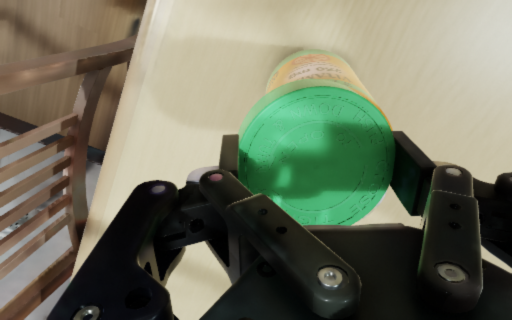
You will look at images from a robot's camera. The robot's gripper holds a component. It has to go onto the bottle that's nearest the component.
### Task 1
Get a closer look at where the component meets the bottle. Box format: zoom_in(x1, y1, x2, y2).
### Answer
zoom_in(190, 0, 500, 310)
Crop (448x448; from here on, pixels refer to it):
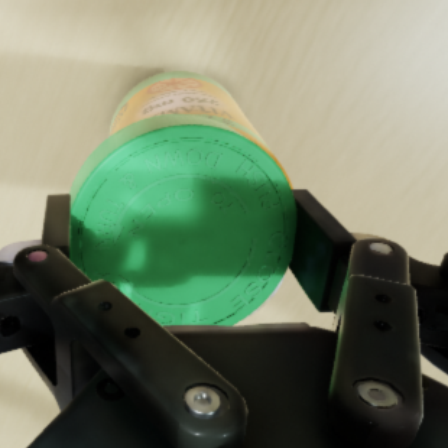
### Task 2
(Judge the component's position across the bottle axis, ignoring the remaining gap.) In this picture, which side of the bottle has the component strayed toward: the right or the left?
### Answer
It has strayed toward the left.
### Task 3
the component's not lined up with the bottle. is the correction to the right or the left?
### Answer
to the right
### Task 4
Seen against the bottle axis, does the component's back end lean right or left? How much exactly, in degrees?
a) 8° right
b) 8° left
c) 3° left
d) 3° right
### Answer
a
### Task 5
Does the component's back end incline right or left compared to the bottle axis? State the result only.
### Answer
right
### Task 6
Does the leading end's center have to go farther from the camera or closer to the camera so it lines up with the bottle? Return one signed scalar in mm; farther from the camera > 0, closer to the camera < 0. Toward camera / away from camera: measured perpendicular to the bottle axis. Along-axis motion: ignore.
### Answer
32.7
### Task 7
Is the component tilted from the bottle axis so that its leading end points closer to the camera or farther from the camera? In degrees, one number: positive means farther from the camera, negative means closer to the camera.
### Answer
3
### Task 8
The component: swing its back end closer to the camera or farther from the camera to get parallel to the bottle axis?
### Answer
farther
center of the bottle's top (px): (207, 266)
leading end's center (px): (171, 221)
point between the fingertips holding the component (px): (170, 210)
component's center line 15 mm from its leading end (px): (180, 238)
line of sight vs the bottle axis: 31°
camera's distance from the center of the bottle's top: 20.4 cm
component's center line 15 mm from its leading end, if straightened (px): (174, 242)
